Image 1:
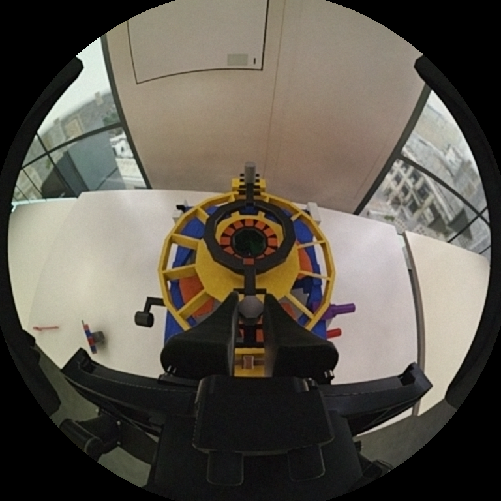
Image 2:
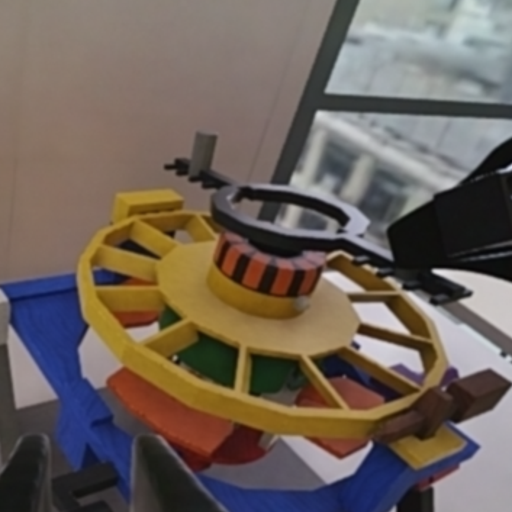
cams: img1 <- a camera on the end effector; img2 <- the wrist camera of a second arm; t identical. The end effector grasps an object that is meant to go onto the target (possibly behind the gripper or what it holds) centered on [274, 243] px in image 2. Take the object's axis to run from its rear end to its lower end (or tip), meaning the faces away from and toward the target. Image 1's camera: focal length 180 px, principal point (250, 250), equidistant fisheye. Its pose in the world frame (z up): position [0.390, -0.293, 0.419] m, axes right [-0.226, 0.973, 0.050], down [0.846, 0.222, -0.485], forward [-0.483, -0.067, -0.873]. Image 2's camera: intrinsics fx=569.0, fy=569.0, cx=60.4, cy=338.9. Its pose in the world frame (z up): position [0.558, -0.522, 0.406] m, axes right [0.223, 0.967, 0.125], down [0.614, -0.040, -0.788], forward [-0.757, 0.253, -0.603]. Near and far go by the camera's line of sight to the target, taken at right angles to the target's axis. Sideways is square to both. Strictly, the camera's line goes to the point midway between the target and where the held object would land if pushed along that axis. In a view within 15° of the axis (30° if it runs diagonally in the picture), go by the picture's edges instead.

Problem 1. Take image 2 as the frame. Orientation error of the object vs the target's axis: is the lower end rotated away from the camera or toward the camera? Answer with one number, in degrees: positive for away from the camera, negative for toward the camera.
-2

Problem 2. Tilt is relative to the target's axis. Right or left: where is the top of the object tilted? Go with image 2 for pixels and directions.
left

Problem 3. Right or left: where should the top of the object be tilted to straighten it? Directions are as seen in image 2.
right

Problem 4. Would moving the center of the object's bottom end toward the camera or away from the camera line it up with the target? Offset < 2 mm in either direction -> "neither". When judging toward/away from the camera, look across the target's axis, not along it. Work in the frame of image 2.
neither
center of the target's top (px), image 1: (249, 241)
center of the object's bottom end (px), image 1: (249, 233)
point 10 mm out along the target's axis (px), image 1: (249, 235)
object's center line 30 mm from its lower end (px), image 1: (250, 210)
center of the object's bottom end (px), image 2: (283, 221)
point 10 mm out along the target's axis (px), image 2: (280, 228)
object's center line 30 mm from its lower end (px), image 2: (299, 169)
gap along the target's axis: 15.0 mm
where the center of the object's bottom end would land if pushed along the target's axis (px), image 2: (274, 243)
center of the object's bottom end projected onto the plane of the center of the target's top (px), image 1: (248, 241)

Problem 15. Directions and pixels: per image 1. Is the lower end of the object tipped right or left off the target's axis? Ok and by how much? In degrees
right, 1 degree
